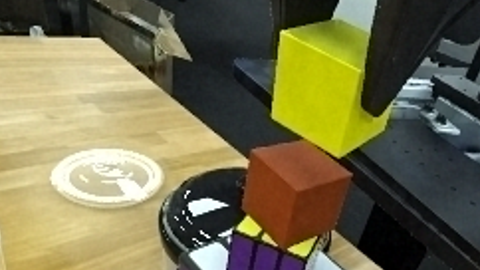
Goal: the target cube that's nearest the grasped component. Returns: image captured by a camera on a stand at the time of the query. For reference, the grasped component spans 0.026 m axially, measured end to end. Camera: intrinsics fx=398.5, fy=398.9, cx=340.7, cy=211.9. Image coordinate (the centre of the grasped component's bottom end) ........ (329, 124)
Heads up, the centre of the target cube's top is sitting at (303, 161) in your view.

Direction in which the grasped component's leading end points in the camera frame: [-0.21, 0.72, 0.66]
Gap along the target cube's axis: 17.9 mm
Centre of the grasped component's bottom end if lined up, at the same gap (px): (315, 113)
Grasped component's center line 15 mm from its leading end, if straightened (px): (342, 77)
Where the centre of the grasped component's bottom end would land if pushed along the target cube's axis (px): (315, 173)
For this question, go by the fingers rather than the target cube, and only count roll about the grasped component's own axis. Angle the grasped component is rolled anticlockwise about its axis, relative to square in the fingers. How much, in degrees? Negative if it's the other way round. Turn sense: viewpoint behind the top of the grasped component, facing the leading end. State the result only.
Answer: -1
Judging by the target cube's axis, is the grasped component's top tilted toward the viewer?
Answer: Yes
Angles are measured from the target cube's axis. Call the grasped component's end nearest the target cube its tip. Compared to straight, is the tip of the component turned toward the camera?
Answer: No
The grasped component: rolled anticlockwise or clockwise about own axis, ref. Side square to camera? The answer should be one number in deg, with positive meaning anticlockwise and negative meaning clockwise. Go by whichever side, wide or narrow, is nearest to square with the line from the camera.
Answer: -30
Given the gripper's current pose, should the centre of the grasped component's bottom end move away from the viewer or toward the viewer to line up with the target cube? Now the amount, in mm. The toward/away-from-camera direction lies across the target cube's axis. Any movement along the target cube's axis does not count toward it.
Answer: 5.4 mm away
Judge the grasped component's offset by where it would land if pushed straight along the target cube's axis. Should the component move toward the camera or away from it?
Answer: away
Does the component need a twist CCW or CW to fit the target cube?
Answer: It needs an 11° twist CW.
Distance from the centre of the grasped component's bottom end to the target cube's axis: 7.5 mm
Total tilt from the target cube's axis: 7°
